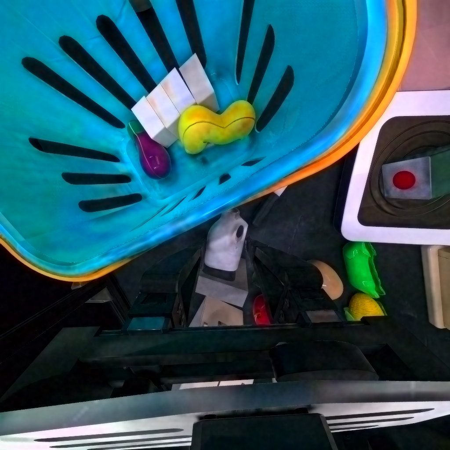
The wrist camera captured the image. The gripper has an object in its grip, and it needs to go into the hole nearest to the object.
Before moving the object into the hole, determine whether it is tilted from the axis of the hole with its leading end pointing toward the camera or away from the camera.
away
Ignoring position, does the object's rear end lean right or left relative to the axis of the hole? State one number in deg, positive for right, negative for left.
-5.2
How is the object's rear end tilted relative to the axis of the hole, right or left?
left
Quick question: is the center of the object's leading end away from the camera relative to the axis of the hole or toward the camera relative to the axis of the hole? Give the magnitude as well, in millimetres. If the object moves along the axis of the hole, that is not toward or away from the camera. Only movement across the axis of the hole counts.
Hard to tell from this view: probably between 3 mm toward and 6 mm away. A closer look or another angle would help.
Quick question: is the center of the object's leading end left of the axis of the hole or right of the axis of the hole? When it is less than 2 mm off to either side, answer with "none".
none
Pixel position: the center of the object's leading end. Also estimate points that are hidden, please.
(221, 261)
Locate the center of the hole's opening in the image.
(219, 270)
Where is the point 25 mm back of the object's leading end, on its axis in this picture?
(224, 245)
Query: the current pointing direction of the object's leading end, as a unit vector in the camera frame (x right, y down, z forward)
[-0.15, 0.88, 0.46]
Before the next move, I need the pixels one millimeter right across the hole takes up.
0.8
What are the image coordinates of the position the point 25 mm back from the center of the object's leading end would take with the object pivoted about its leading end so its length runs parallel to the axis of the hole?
(227, 243)
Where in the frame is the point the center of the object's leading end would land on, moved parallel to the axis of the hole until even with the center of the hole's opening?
(218, 270)
